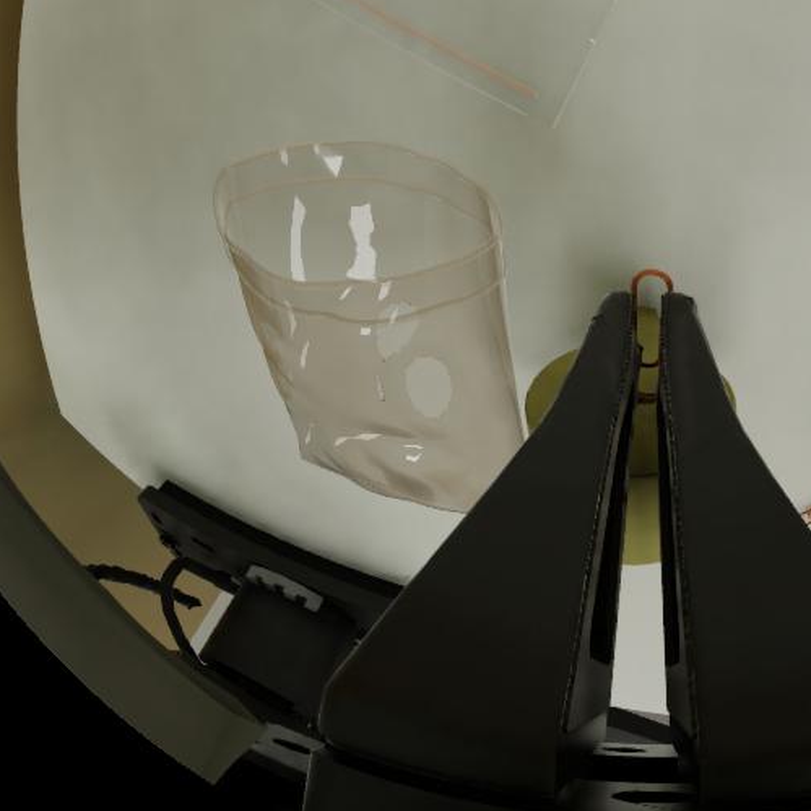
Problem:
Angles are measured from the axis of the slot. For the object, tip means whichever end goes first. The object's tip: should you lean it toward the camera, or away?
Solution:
toward
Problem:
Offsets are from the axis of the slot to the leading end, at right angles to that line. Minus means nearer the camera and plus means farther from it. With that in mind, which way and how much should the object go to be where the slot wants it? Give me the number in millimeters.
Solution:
+5.0 mm
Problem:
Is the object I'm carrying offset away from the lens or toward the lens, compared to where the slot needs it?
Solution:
It's offset toward the lens.
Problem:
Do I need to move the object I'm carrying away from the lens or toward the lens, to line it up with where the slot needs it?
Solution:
I need to move it away from the lens.
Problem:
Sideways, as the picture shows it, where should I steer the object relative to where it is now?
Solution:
Further left
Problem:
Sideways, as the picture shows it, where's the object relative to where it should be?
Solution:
Too far right
